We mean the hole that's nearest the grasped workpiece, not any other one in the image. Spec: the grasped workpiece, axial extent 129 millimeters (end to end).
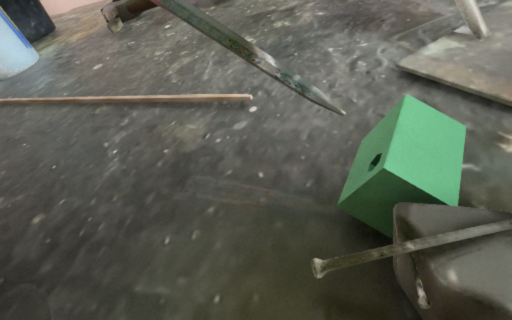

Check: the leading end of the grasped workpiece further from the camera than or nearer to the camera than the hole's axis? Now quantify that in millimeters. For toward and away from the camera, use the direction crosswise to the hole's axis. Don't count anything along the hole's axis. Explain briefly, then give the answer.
Leading end at (344, 114), hole at (374, 162)
Gap along the axis ≈ 16.2 mm
Pushed straight in, it lands at (387, 138)
Its miss has a component of 2.8 px further from the camera
Scale that way ≈ 0.83 px/mm
Offset = 2.8 / 0.83 = 3.4 mm
Answer: Further, 3.4 mm
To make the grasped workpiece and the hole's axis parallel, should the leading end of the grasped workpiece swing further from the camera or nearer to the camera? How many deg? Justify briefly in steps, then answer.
Leading end at (344, 114)
50 mm back along its center line: (225, 38)
If it were straight, that would be at (218, 43)
The difference has a component of 3.9 px further from the camera
At about 0.98 px/mm, that's 3.9 / 0.98 = 4.0 mm
Its back end leans asin(4.0 / 50) = 5° that way, so its leading end points nearer to the camera
Answer: Further, 5 deg
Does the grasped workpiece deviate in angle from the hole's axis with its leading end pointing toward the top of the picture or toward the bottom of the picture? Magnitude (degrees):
Down, 4 deg
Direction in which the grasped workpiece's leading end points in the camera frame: [0.82, 0.57, -0.12]
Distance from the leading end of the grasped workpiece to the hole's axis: 9.4 mm
